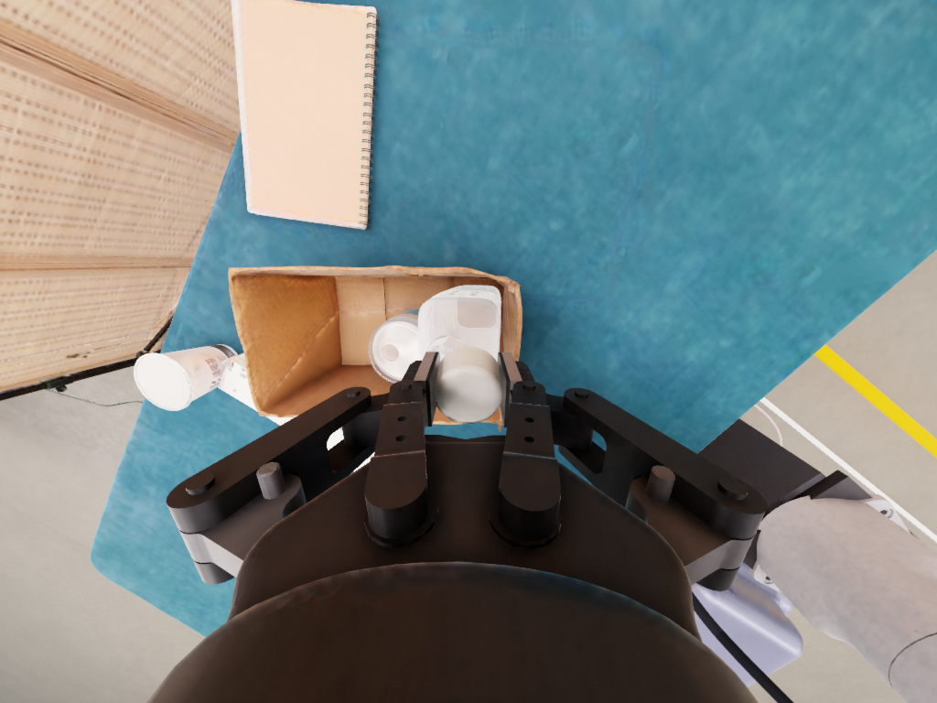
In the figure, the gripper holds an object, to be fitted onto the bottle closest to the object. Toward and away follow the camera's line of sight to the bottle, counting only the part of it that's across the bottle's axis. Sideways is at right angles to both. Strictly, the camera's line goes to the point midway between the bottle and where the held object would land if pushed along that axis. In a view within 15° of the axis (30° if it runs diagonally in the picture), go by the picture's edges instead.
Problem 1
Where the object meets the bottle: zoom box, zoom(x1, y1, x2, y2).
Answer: zoom(410, 260, 570, 420)
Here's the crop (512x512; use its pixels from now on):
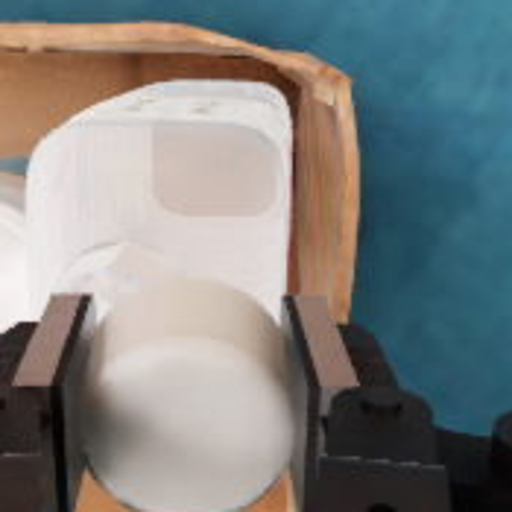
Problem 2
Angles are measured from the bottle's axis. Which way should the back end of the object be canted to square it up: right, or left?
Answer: It should be canted left.
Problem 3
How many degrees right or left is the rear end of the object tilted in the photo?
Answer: 9° right.
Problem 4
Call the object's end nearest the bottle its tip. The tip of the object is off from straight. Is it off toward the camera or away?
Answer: toward
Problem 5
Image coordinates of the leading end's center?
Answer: (188, 366)
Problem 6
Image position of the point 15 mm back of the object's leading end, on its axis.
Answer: (186, 417)
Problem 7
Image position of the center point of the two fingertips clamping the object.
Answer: (187, 364)
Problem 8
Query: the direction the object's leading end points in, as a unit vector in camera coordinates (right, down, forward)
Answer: [0.02, -0.43, 0.90]
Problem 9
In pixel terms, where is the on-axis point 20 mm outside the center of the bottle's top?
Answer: (85, 386)
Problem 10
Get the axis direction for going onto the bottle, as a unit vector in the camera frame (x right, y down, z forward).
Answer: [0.11, -0.28, 0.95]
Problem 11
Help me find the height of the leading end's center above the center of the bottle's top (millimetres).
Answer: 4.2
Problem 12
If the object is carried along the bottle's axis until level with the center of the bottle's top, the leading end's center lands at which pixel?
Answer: (190, 358)
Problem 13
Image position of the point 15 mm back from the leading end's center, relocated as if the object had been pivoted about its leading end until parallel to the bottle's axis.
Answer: (176, 403)
